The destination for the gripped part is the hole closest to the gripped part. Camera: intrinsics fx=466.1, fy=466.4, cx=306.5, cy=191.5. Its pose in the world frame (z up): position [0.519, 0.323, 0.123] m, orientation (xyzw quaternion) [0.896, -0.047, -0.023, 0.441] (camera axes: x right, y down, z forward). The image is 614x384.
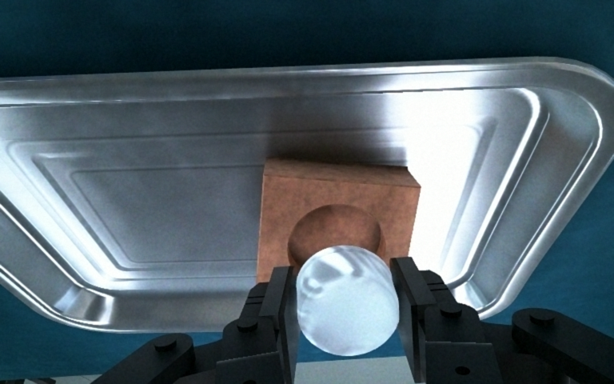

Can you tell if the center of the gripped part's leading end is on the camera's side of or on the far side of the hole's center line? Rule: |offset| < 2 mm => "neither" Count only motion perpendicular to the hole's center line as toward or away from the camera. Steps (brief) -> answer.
Leading end at (344, 286), hole at (336, 249)
Gap along the axis ≈ 19.9 mm
Pushed straight in, it lands at (338, 257)
Its miss has a component of 8.4 px away from the camera
Scale that way ≈ 2.39 px/mm
Offset = 8.4 / 2.39 = 3.5 mm
Final answer: Far side
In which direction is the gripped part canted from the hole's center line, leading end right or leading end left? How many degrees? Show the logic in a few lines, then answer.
Leading end at (344, 286)
10 mm back along its center line: (345, 304)
If it were straight, that would be at (348, 303)
The difference has a component of 2.2 px left
At about 3.19 px/mm, that's 2.2 / 3.19 = 0.7 mm
Its rear end leans asin(0.7 / 10) = 4° that way, so its leading end points right
Final answer: Right, 4 degrees
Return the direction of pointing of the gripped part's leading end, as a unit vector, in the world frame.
[-0.03, -0.50, -0.87]
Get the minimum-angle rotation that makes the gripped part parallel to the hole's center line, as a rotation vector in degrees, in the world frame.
[-2, 3, -2]
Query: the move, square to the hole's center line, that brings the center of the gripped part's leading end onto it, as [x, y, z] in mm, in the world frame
[-0.4, 3.0, -1.8]
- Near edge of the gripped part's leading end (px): (335, 244)
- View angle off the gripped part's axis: 34 degrees
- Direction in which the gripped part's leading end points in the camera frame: [0.02, -0.38, 0.92]
